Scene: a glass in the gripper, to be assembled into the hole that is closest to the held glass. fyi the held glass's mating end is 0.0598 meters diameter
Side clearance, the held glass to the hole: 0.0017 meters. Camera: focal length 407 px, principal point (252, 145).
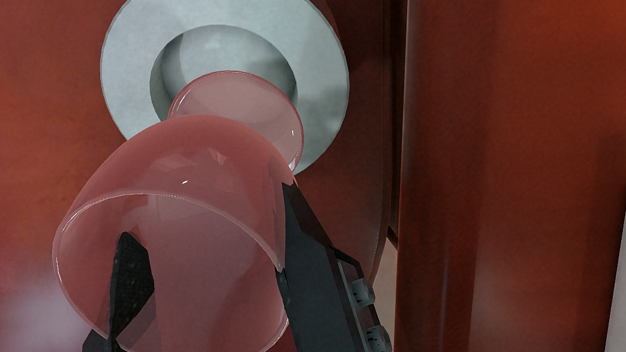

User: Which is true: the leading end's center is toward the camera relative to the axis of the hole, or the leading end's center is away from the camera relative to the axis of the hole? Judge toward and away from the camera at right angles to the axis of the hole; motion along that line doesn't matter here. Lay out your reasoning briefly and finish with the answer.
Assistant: Leading end at (235, 135), hole at (223, 97)
Gap along the axis ≈ 5.8 mm
Pushed straight in, it lands at (236, 128)
Its miss has a component of 26.6 px away from the camera
Scale that way ≈ 1.95 px/mm
Offset = 26.6 / 1.95 = 13.6 mm
So: away
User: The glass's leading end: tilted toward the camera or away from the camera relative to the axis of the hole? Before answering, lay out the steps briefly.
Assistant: Leading end at (235, 135)
50 mm back along its center line: (206, 202)
If it were straight, that would be at (219, 218)
The difference has a component of 11.6 px toward the camera
At about 2.14 px/mm, that's 11.6 / 2.14 = 5.4 mm
Its tail end leans asin(5.4 / 50) = 6° that way, so its leading end points away from the camera
So: away
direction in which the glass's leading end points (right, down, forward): [0.15, -0.46, 0.87]
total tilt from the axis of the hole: 9°
